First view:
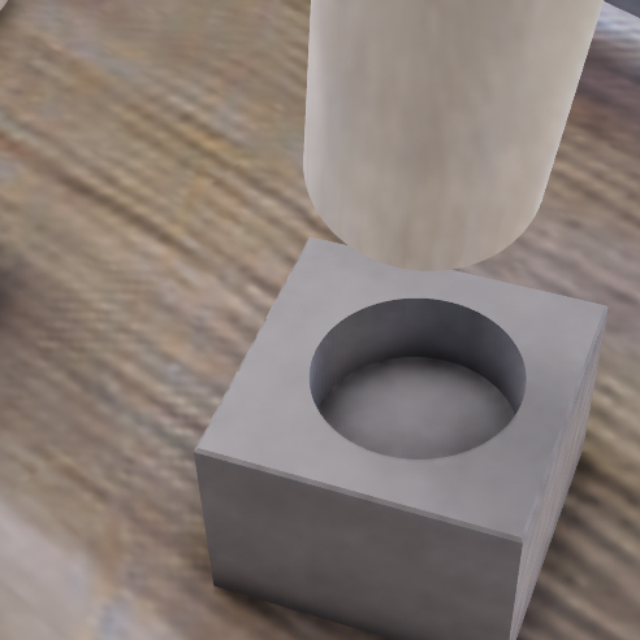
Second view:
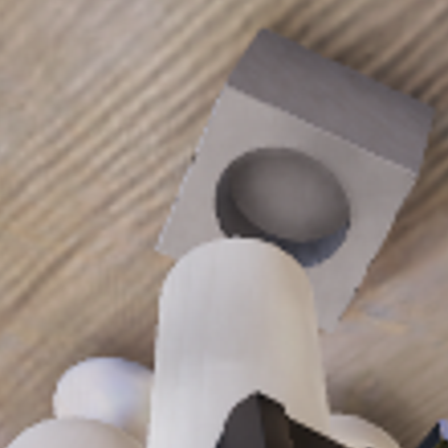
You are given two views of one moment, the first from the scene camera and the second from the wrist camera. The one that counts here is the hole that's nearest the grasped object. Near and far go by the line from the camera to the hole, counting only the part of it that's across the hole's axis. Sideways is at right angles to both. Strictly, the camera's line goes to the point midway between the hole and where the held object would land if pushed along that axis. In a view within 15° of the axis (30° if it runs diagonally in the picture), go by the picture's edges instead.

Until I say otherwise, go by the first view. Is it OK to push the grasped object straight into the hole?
Not yet. Tilt the grasped object's rear end 5° to the left and 15° away from the viewer, pivoting on its leading end. Then slide it straight in.
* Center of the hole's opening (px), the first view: (417, 375)
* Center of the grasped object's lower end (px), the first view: (424, 166)
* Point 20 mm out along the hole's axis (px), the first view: (420, 274)
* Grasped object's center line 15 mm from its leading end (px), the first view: (438, 89)
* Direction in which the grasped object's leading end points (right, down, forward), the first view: [-0.01, 0.37, 0.93]
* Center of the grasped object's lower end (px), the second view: (237, 305)
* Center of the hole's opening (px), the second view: (281, 210)
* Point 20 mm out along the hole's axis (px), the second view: (260, 257)
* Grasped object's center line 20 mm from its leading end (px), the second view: (238, 362)
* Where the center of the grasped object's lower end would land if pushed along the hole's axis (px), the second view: (279, 210)
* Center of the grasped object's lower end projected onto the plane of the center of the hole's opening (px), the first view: (416, 373)

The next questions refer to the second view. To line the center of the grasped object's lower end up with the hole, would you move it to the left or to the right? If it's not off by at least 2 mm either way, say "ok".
ok
